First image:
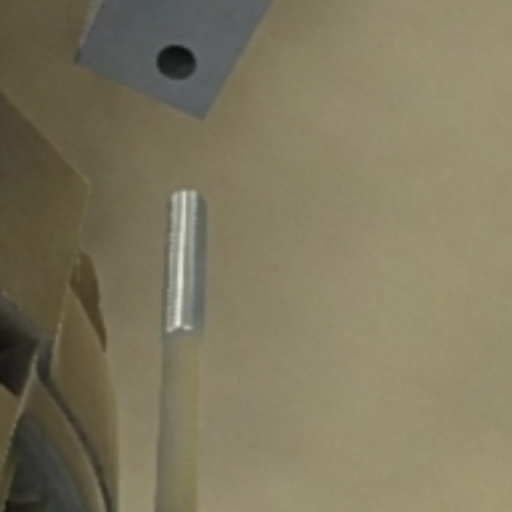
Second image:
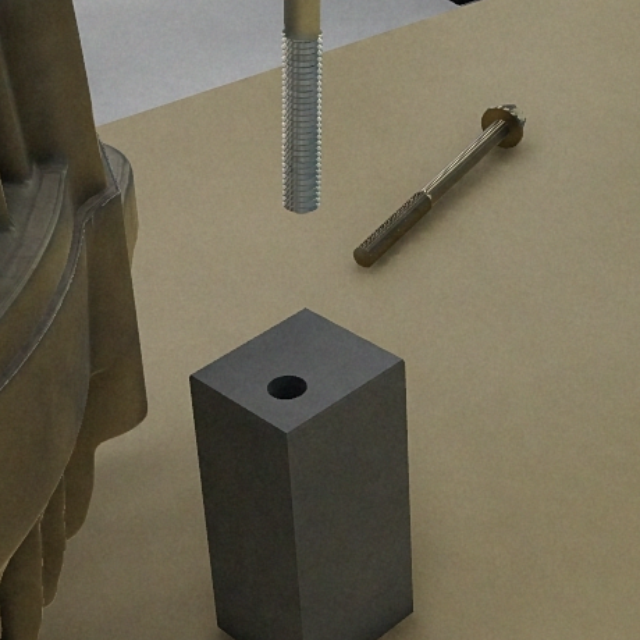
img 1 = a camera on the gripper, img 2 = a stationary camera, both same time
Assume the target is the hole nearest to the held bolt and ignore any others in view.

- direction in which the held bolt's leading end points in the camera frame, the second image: [0.00, 0.85, 0.53]
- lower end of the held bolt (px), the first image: (187, 202)
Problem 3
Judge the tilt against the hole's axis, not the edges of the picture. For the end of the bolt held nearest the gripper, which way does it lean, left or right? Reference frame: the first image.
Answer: right
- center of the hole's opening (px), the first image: (176, 62)
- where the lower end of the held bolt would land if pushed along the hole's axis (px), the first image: (207, 68)
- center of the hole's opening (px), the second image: (287, 387)
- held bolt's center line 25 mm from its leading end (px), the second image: (302, 25)
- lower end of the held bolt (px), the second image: (301, 207)
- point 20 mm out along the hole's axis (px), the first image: (160, 150)
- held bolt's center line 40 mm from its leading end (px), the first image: (178, 450)
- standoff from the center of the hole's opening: 29 mm
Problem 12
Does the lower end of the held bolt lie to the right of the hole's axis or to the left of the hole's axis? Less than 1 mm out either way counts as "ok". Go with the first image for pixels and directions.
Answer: right
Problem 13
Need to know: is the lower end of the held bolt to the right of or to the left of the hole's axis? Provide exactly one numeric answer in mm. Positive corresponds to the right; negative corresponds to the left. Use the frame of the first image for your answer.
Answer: 4
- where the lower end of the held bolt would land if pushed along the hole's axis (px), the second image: (314, 395)
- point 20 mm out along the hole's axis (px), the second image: (277, 262)
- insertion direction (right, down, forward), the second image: [0.06, 0.86, 0.51]
